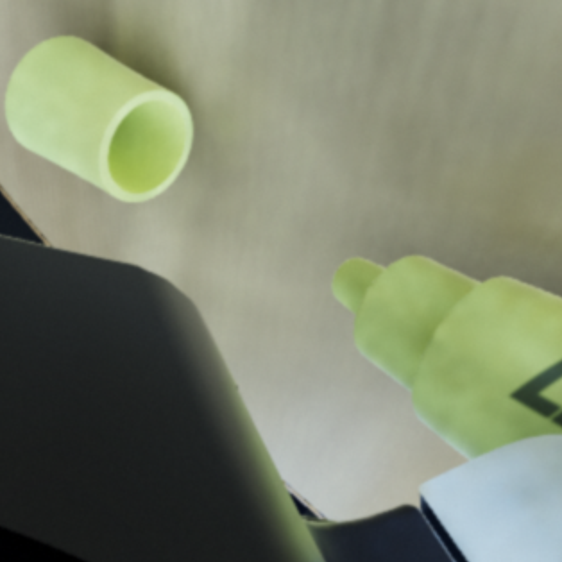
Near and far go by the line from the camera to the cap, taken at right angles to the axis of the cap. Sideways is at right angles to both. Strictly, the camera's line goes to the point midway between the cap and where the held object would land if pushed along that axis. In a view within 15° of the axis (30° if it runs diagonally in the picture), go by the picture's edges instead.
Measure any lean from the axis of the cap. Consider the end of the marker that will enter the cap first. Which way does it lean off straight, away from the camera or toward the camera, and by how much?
Away from the camera, 9°
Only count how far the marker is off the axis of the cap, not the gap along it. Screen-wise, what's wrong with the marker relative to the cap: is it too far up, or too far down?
It's too far down on the screen.
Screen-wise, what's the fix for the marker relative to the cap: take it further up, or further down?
Take it further up on the screen.
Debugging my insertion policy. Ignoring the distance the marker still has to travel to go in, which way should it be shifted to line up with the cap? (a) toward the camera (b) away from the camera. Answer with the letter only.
a
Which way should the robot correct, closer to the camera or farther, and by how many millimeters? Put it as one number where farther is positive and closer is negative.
-2.1 mm
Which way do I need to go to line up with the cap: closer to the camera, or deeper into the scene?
Closer to the camera.
